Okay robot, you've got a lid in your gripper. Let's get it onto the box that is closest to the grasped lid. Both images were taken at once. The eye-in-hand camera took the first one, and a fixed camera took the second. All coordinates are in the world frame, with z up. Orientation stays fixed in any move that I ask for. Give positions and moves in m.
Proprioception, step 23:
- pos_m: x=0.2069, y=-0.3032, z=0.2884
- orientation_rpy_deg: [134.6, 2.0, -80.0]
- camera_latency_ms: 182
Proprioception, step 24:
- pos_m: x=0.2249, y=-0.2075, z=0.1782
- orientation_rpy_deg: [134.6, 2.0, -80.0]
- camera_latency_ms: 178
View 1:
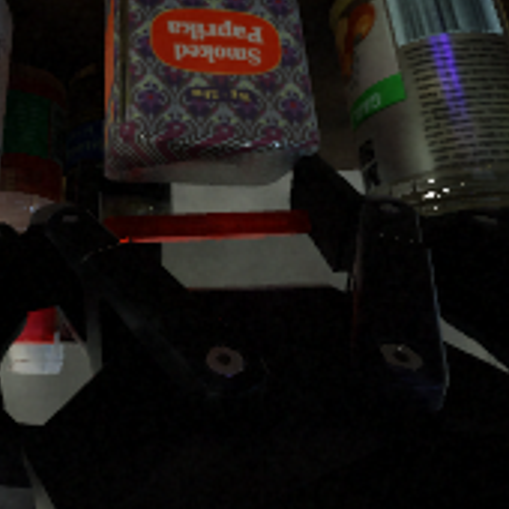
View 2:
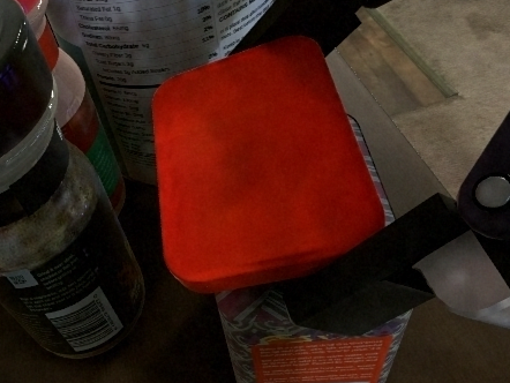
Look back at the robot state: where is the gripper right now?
x=0.2249, y=-0.2075, z=0.1782
